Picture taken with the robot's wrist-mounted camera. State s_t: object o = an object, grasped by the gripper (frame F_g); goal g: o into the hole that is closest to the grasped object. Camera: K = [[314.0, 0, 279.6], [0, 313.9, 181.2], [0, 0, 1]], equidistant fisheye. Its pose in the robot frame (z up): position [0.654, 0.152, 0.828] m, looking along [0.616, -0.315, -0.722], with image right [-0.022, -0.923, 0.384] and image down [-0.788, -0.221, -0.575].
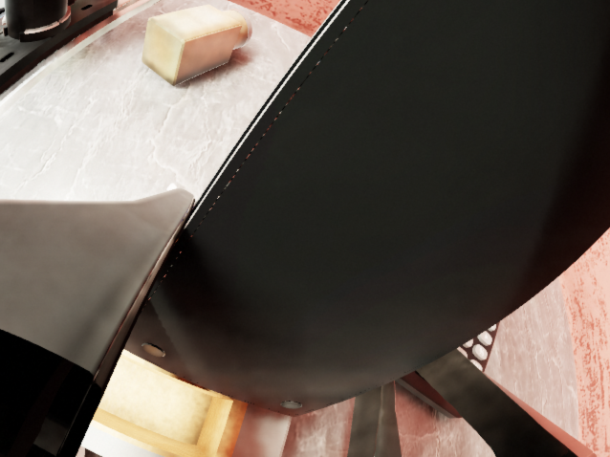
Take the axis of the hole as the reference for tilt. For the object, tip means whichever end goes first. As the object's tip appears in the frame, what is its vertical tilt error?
Tip tilted down

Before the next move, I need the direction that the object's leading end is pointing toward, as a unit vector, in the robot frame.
[-0.23, 0.23, -0.95]

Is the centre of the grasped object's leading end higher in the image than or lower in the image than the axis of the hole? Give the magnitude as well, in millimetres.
Higher, 19.5 mm

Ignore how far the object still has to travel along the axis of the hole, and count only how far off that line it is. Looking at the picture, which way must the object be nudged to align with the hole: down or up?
Down

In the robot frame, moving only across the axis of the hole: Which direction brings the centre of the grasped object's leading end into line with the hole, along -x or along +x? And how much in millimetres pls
-x, 18.8 mm

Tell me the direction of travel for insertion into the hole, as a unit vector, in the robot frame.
[0.00, 0.00, -1.00]

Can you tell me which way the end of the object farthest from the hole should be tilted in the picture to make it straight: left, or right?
Left

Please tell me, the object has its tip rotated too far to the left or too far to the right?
Too far to the left.

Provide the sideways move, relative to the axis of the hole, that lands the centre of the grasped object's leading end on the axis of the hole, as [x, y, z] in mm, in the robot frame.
[-18.8, 28.7, 0.0]

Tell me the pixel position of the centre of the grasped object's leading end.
[218, 357]

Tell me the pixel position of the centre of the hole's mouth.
[131, 398]

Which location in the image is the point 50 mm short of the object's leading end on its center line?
[311, 293]

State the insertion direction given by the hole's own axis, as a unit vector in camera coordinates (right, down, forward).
[-0.38, 0.58, 0.72]

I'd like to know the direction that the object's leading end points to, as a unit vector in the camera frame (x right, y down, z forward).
[-0.57, 0.68, 0.47]

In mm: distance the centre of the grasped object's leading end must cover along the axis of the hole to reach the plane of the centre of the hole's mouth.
Can't tell exactly from nearly end-on: probably 3 to 16 mm. A side view would help.

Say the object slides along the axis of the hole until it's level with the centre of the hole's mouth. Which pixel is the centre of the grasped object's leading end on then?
[213, 359]

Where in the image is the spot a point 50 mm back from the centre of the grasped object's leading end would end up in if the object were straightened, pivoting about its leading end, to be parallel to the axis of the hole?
[271, 336]
